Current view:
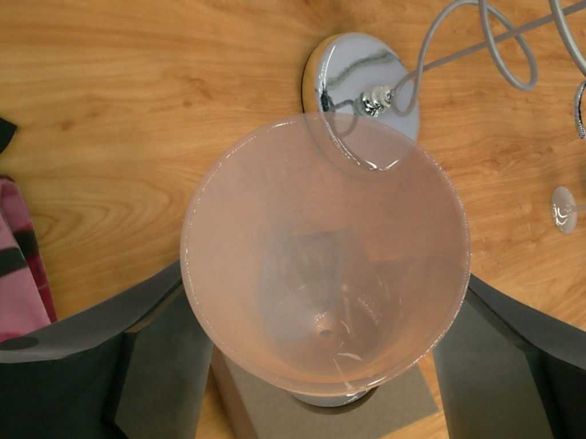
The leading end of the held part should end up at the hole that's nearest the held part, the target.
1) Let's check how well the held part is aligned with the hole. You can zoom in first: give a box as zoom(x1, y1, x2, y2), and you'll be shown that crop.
zoom(210, 169, 480, 439)
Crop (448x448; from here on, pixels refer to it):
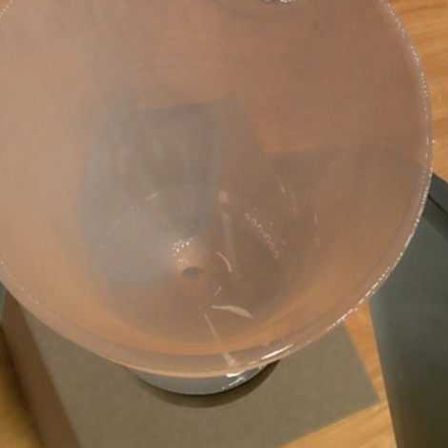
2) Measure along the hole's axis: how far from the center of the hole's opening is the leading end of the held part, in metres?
Unclear from nearly end-on: roughly 0.006 to 0.040 m. A side view would settle it.
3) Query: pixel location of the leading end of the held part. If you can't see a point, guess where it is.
(193, 285)
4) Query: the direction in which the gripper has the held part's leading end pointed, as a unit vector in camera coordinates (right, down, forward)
[0.07, 0.31, 0.95]
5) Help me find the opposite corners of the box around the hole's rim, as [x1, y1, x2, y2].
[103, 216, 291, 407]
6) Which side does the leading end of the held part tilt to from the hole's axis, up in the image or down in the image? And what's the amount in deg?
13 deg down
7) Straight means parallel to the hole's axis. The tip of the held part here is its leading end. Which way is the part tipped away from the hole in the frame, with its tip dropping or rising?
dropping
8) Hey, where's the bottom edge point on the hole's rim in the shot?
(197, 408)
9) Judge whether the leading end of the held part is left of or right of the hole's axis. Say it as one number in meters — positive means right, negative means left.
-0.001
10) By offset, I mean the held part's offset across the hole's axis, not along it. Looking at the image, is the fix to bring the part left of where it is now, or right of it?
The fix is to bring it right.
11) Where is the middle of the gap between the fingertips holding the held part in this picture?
(189, 125)
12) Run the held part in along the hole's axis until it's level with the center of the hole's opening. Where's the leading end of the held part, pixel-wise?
(193, 274)
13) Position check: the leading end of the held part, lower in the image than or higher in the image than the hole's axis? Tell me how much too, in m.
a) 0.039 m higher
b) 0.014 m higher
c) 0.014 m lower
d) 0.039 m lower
b
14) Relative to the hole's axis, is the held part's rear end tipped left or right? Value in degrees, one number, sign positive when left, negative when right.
1
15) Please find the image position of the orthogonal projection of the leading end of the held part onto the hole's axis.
(197, 326)
